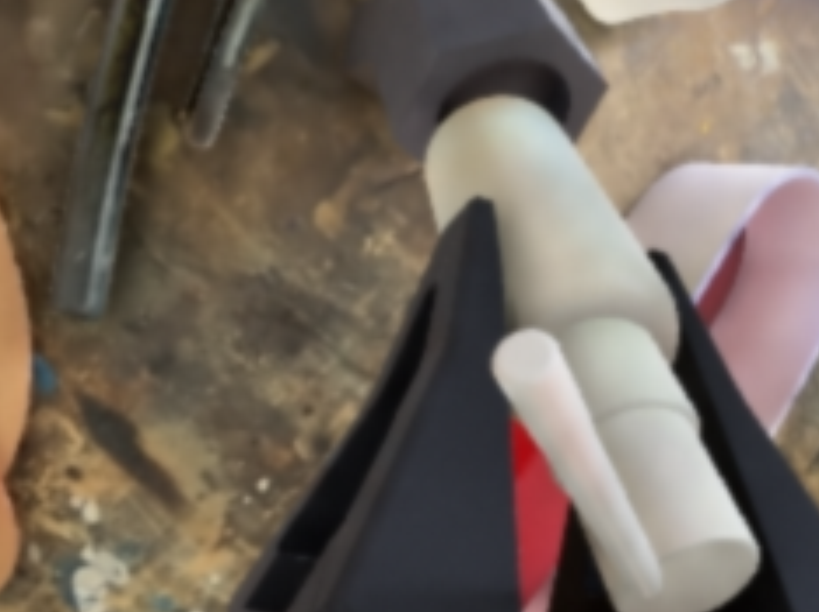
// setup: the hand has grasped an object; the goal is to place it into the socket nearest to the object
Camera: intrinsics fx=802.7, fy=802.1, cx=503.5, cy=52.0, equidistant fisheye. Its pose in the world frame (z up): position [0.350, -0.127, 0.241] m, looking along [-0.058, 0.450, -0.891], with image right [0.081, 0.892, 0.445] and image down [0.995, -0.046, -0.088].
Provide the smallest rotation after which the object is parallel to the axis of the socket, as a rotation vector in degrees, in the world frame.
[-6, 17, 7]

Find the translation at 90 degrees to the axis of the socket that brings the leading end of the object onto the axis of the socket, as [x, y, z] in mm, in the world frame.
[-1.5, 5.7, 2.1]

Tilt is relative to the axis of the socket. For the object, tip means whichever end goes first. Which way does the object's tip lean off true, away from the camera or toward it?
Away

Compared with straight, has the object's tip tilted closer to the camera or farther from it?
Farther from the camera.
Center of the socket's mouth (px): [505, 115]
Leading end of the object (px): [495, 160]
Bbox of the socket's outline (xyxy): [437, 58, 570, 167]
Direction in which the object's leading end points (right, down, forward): [-0.19, -0.29, 0.94]
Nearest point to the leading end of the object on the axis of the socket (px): [521, 151]
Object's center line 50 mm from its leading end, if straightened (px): [570, 335]
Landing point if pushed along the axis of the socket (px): [480, 123]
